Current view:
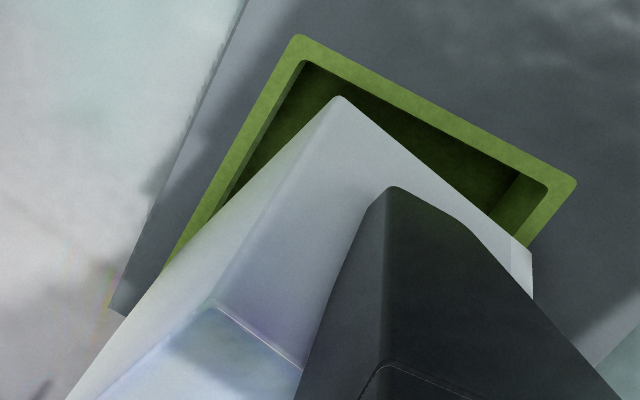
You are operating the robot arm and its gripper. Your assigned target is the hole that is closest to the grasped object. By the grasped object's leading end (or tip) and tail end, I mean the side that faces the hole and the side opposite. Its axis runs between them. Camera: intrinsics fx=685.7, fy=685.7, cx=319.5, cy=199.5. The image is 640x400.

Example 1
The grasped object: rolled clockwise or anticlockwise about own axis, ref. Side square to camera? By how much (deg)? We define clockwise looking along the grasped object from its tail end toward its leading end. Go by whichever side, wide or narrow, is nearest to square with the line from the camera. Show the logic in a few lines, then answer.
Across its leading end, its midline runs from (247, 174) to (430, 328)
Square to the camera, that would run from (228, 207) to (456, 299)
So it's rolled about 22° clockwise
=> 22 degrees clockwise
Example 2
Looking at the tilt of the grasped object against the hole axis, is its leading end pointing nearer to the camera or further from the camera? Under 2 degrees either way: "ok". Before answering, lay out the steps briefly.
Leading end at (341, 253)
20 mm back along its center line: (303, 348)
If it were straight, that would be at (313, 340)
The difference has a component of 11.4 px further from the camera
At about 6.85 px/mm, that's 11.4 / 6.85 = 1.7 mm
Its tail end leans asin(1.7 / 20) = 5° that way, so its leading end points nearer to the camera
=> Nearer
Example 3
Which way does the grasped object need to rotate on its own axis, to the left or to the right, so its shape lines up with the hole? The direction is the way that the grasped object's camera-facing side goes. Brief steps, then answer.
Across its leading end, its midline runs from (247, 174) to (430, 328)
Matched to the hole, that would run from (234, 192) to (446, 313)
So it's rolled about 12° to the right
=> Left
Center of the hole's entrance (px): (345, 237)
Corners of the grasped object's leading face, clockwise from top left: (334, 77), (533, 254), (347, 387), (177, 251)
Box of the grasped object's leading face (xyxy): [177, 77, 533, 387]
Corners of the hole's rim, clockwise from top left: (294, 43), (550, 189), (388, 393), (176, 278)
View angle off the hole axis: 30 degrees
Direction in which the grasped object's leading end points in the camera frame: [0.25, -0.49, 0.84]
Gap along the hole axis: 4.6 mm
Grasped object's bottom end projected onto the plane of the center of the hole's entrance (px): (346, 237)
